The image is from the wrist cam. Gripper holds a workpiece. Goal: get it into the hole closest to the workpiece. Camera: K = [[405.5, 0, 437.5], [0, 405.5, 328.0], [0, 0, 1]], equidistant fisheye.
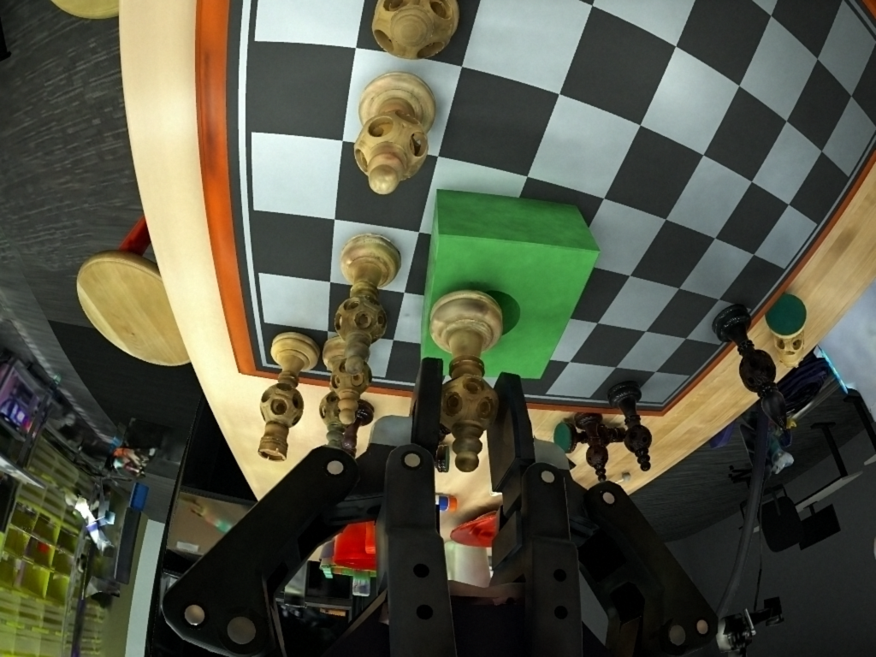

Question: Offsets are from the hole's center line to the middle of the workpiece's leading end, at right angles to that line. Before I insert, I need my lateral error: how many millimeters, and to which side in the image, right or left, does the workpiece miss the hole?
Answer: 8 mm, left

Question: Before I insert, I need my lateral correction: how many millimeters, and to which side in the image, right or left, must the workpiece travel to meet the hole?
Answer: 8 mm, right

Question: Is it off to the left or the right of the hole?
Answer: left

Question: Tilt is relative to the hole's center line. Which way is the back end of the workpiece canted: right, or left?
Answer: It's canted left.

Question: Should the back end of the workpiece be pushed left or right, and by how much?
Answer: Right, 3°

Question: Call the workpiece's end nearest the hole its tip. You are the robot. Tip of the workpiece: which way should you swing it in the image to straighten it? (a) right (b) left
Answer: b

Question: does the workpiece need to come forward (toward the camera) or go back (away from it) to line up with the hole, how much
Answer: back, 12 mm

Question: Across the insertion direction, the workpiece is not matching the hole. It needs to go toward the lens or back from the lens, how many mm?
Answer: Back from the lens, 12 mm.

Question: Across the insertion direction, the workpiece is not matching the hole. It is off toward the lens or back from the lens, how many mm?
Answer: Toward the lens, 12 mm.

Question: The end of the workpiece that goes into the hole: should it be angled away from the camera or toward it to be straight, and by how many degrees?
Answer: Toward the camera, 3°
